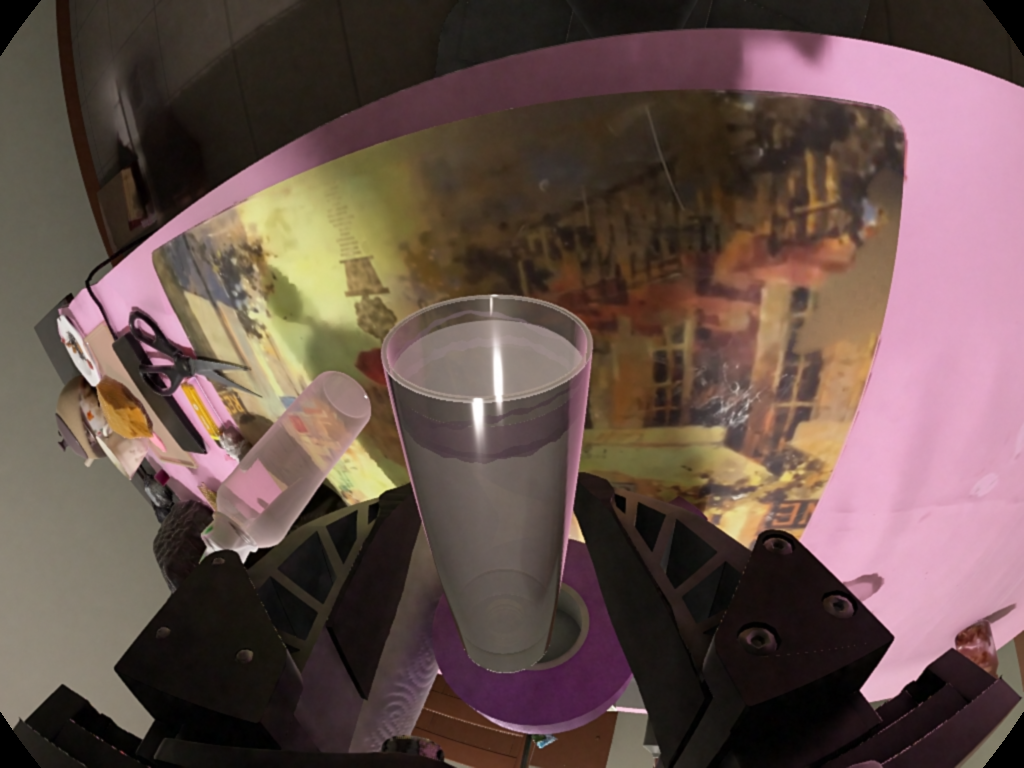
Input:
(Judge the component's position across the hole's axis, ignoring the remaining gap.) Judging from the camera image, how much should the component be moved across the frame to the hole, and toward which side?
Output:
15.0 mm toward the right
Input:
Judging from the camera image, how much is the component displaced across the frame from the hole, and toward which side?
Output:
15.0 mm toward the left
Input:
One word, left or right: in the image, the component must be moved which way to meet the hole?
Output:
right
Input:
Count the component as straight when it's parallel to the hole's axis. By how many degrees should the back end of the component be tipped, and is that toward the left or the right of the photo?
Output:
8°, toward the left.
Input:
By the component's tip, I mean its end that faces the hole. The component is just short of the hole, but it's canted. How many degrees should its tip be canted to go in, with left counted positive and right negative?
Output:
-8°
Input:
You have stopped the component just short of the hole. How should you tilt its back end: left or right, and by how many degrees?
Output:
Left, 8°
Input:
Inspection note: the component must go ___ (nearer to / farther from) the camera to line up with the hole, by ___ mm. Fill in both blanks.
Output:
Farther from, 1.7 mm
